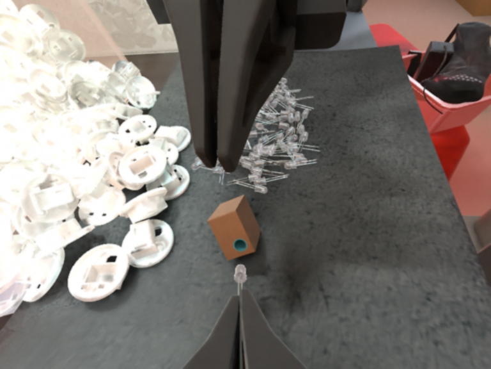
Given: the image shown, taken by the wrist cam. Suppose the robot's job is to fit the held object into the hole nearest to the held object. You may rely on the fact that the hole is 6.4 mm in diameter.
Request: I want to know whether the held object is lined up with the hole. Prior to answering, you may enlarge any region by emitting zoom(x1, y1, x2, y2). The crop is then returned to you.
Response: zoom(200, 220, 300, 320)
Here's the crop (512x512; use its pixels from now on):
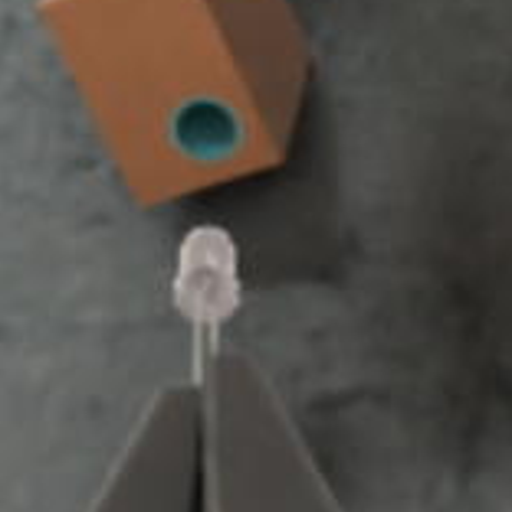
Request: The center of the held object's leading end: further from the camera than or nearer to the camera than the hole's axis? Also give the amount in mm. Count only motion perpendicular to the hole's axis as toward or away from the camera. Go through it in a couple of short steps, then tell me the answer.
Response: Leading end at (208, 239), hole at (205, 129)
Gap along the axis ≈ 14.5 mm
Pushed straight in, it lands at (234, 161)
Its miss has a component of 20.0 px further from the camera
Scale that way ≈ 8.49 px/mm
Offset = 20.0 / 8.49 = 2.4 mm
Answer: 2.4 mm further
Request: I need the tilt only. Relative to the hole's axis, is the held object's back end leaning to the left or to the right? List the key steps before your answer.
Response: Leading end at (208, 239)
20 mm back along its center line: (202, 385)
If it were straight, that would be at (161, 380)
The difference has a component of 40.3 px to the right
At about 12.72 px/mm, that's 40.3 / 12.72 = 3.2 mm
Its back end leans asin(3.2 / 20) = 9° that way, so its leading end points to the left
Answer: Right
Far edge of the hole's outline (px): (196, 155)
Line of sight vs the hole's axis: 30 deg
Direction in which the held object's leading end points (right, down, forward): [0.01, -0.28, 0.96]
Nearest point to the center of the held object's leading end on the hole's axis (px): (176, 204)
